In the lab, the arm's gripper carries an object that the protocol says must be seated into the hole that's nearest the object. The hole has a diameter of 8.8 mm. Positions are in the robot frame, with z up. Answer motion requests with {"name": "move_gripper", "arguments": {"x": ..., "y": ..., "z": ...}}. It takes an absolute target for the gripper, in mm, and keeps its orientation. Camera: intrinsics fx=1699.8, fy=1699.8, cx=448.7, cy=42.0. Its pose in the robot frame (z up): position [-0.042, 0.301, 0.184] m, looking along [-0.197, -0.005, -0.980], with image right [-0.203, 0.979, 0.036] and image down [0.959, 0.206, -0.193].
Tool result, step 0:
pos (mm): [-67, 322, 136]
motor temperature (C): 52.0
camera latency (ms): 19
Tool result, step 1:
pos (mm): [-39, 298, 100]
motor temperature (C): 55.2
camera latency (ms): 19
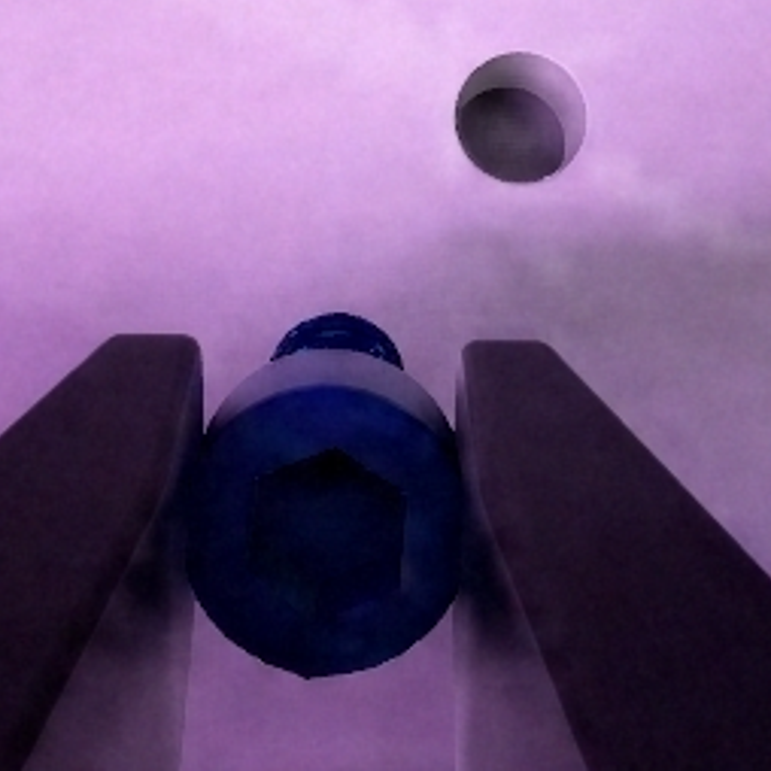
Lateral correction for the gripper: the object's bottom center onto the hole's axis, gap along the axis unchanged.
{"name": "move_gripper", "arguments": {"x": -59, "y": 306, "z": 100}}
